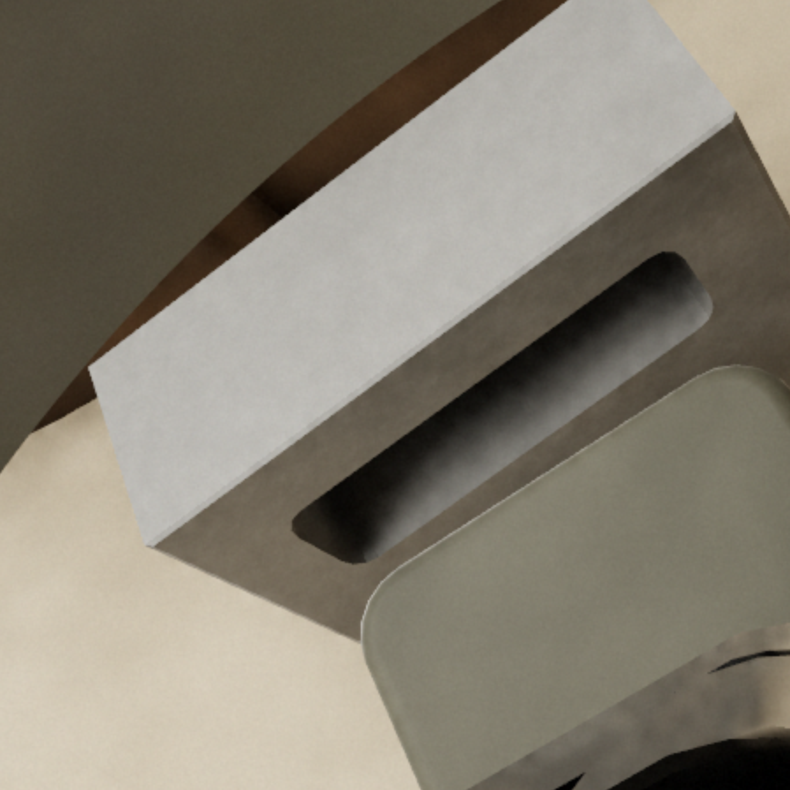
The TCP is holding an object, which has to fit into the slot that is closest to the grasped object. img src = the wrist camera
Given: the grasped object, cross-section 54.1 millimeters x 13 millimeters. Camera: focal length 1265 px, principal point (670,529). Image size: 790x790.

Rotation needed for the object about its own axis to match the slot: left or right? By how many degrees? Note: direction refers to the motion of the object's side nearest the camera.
Left, 4°
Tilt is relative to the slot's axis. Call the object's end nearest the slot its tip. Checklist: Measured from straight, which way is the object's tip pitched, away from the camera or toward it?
The tip is pitched 5° toward the camera.
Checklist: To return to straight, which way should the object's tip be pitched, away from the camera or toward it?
The tip should be pitched 5° away from the camera.
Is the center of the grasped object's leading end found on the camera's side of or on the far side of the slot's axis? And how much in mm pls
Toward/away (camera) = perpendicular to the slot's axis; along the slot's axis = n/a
Camera's side, 7.1 mm
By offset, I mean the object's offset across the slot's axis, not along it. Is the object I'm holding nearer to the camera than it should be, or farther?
It's nearer than it should be.
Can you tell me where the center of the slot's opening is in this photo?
(505,417)
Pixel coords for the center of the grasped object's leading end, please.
(559,486)
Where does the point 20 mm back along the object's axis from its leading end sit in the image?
(640,634)
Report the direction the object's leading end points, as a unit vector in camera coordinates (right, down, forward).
[-0.46, -0.79, 0.41]
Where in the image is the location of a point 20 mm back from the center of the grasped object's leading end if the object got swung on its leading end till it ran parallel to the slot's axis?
(637,628)
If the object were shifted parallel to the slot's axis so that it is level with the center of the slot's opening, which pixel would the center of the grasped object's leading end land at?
(500,377)
